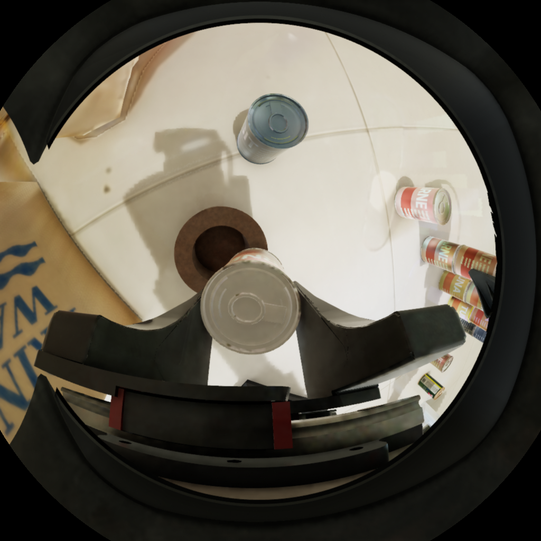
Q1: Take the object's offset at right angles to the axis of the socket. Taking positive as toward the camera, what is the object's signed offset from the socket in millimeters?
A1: -24.0 mm
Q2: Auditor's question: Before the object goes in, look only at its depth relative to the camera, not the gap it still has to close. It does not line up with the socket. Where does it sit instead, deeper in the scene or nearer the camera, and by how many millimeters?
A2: Deeper in the scene, 24.0 mm
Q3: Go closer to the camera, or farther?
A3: Closer.
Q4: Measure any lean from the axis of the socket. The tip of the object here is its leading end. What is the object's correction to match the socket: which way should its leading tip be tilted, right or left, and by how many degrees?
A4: Left, 9 degrees
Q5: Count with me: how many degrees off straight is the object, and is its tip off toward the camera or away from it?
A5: 12 degrees, away from the camera.
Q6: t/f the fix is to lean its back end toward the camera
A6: false
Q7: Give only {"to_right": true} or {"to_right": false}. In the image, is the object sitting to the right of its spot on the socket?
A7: {"to_right": true}
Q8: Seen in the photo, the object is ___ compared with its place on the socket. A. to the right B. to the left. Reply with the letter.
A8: A
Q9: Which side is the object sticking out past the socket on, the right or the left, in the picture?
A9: right
